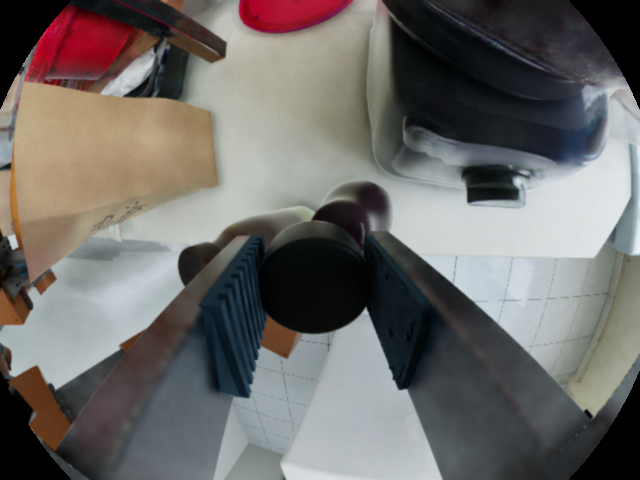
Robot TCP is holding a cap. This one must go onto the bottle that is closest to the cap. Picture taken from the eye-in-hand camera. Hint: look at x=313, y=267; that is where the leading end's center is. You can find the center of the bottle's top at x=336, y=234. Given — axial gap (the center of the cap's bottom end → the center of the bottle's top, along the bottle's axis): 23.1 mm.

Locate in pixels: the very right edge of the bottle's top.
x=363, y=236

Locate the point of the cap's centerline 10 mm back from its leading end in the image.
x=314, y=284

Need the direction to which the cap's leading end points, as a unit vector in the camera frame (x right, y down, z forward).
[-0.05, -0.38, 0.92]

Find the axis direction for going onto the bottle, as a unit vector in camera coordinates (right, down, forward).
[0.28, -0.20, 0.94]

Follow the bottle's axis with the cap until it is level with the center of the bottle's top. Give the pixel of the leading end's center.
x=330, y=249

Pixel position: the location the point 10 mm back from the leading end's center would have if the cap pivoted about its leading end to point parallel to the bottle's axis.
x=302, y=277

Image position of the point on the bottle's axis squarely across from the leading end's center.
x=320, y=248

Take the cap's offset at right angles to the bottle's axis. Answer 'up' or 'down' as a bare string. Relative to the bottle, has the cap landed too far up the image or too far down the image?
down

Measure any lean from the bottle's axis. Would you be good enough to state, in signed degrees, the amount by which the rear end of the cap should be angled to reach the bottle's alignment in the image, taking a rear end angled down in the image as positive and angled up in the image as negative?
-10°

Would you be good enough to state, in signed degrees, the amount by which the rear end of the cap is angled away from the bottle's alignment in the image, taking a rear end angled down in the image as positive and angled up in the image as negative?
+10°

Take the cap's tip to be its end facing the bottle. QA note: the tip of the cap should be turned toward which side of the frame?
Right
